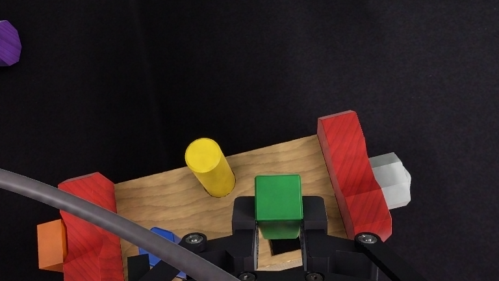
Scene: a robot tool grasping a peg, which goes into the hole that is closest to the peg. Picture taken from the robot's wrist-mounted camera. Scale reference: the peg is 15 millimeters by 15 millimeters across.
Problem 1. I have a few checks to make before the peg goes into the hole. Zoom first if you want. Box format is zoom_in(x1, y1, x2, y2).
zoom_in(240, 180, 340, 280)
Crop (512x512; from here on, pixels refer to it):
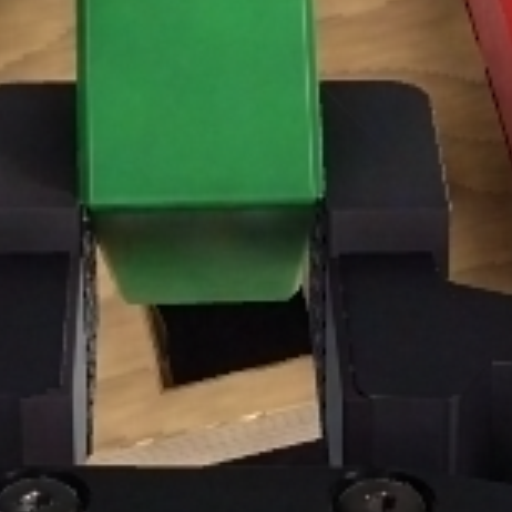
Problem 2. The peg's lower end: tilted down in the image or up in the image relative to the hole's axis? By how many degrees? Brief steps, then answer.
Lower end at (205, 211)
50 mm back along its center line: (197, 98)
If it were straight, that would be at (162, 58)
The difference has a component of 41.0 px down in the image
At about 15.46 px/mm, that's 41.0 / 15.46 = 2.7 mm
Its tail end leans asin(2.7 / 50) = 3° that way, so its lower end points up in the image
Answer: up, 3°
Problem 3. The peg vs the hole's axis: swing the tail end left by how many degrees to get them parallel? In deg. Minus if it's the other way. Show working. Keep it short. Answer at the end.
Lower end at (205, 211)
50 mm back along its center line: (197, 98)
If it were straight, that would be at (162, 58)
The difference has a component of 34.8 px right
At about 15.73 px/mm, that's 34.8 / 15.73 = 2.2 mm
Its tail end leans asin(2.2 / 50) = 3° that way, so its lower end points left
Answer: +3
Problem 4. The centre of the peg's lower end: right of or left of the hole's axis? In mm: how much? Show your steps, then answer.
Lower end at (205, 211), hole at (224, 286)
Gap along the axis ≈ 25.2 mm
Pushed straight in, it lands at (219, 264)
Its miss has a component of 4.4 px left
Scale that way ≈ 10.79 px/mm
Offset = 4.4 / 10.79 = 0.4 mm
Answer: left, 0.4 mm
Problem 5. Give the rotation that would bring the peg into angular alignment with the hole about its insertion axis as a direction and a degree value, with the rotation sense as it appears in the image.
anticlockwise 12 deg
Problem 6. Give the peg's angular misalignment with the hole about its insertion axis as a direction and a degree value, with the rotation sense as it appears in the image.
clockwise 12 deg
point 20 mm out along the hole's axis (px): (213, 247)
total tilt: 4°
